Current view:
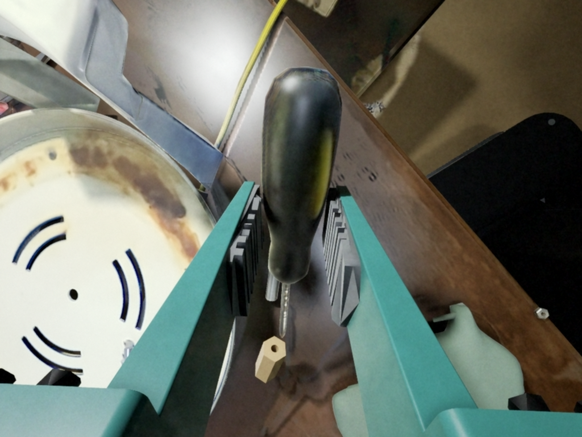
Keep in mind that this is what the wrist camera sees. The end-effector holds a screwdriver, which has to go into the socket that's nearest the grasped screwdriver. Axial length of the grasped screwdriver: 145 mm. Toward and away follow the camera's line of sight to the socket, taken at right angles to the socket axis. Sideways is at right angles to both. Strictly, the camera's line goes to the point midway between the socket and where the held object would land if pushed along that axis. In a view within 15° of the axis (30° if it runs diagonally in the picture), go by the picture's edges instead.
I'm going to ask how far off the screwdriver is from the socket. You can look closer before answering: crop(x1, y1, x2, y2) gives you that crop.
crop(220, 280, 320, 380)
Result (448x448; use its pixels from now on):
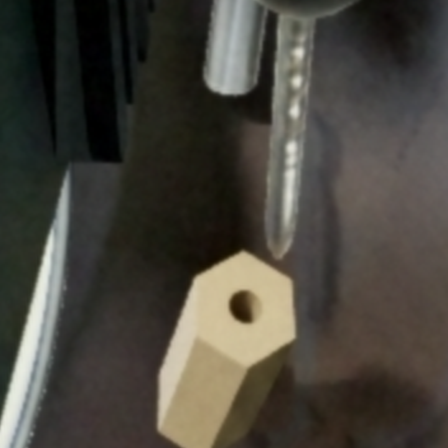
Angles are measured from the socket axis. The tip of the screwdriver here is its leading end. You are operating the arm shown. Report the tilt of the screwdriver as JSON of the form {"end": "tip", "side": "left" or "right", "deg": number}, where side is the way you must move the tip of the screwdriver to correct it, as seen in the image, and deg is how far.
{"end": "tip", "side": "left", "deg": 10}
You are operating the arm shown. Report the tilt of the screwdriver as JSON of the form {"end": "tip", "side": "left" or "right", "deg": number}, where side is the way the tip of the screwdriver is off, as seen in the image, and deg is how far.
{"end": "tip", "side": "right", "deg": 10}
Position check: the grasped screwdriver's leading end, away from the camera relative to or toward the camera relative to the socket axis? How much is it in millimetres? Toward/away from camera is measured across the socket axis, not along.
away, 3 mm
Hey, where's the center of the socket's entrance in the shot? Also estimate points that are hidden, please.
[245, 306]
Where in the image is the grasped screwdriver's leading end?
[277, 254]
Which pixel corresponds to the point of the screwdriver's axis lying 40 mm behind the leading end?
[297, 68]
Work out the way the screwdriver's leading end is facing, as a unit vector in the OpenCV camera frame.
[-0.08, 0.84, 0.54]
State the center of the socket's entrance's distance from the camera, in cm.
17.8 cm
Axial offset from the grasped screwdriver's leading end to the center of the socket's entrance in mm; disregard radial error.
11 mm
